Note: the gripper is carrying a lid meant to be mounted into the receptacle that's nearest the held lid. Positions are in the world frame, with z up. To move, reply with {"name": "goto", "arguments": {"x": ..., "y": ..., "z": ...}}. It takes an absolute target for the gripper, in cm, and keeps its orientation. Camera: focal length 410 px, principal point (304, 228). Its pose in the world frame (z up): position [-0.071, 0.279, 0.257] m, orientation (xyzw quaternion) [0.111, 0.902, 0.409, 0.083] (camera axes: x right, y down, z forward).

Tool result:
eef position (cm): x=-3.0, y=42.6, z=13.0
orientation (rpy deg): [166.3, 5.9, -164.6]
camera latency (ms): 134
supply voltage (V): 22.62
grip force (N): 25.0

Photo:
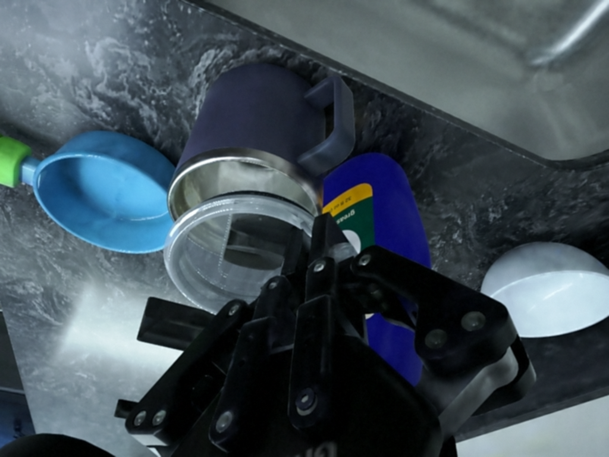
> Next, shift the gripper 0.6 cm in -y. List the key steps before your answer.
Now at x=-3.0, y=42.6, z=13.0
Move by x=0.0, y=-0.6, z=0.0
x: -3.0 + 0.0 = -3.0
y: 42.6 - 0.6 = 42.0
z: 13.0 + 0.0 = 13.0
Answer: {"name": "goto", "arguments": {"x": -3.0, "y": 42.0, "z": 13.0}}
